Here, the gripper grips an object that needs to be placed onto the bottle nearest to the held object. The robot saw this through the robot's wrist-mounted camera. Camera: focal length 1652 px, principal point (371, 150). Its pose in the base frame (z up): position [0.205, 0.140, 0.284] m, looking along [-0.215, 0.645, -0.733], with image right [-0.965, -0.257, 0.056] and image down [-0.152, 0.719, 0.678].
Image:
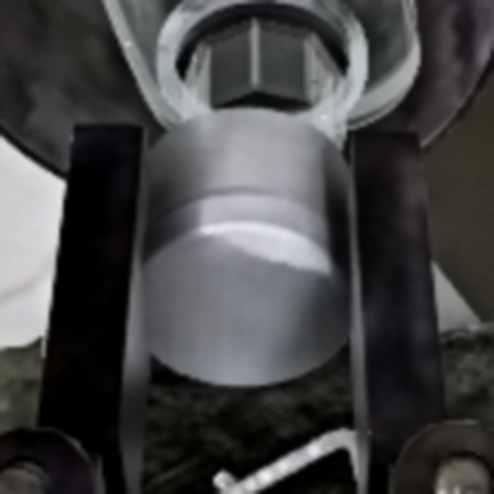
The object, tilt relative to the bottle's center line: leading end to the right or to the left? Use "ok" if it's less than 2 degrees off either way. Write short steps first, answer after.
Leading end at (245, 187)
10 mm back along its center line: (244, 251)
If it were straight, that would be at (245, 254)
The difference has a component of 1.1 px to the left
At about 9.61 px/mm, that's 1.1 / 9.61 = 0.1 mm
Its rear end leans asin(0.1 / 10) = 1° that way, so its leading end points to the right
Answer: ok
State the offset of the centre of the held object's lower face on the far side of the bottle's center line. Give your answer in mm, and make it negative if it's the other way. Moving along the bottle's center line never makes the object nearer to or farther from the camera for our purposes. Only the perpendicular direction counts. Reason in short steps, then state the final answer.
Leading end at (245, 187), bottle at (263, 143)
Gap along the axis ≈ 3.4 mm
Pushed straight on, it lands at (245, 166)
Its miss has a component of 22.3 px further from the camera
Scale that way ≈ 6.68 px/mm
Offset = 22.3 / 6.68 = 3.3 mm
Answer: 3.3
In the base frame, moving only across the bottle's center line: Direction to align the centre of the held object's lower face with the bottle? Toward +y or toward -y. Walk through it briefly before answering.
Move to the right ≈ 2.0 mm, along [-0.98, -0.22, 0.00]
Move further from the camera ≈ -3.3 mm, along [-0.22, 0.98, 0.00]
y: 2.0 × -0.22 + -3.3 × 0.98 = -3.7 mm
Answer: -y
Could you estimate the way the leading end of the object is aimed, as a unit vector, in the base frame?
[-0.02, 0.04, -1.00]
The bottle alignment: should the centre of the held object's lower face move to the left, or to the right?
right
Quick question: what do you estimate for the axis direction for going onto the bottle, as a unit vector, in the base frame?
[0.00, 0.00, -1.00]
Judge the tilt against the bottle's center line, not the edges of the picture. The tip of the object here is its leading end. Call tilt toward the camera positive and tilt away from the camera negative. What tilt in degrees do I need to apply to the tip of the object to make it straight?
+2°
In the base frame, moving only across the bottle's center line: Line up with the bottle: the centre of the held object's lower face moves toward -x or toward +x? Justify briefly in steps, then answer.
Move to the right ≈ 2.0 mm, along [-0.98, -0.22, 0.00]
Move further from the camera ≈ -3.3 mm, along [-0.22, 0.98, 0.00]
x: 2.0 × -0.98 + -3.3 × -0.22 = -1.2 mm
Answer: -x
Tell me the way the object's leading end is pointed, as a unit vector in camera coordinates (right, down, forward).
[-0.05, -0.65, 0.76]
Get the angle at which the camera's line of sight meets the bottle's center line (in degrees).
42 degrees
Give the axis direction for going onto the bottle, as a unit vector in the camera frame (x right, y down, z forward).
[-0.06, -0.68, 0.73]
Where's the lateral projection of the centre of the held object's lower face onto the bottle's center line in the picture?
(263, 165)
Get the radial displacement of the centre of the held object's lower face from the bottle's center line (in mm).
3.9 mm
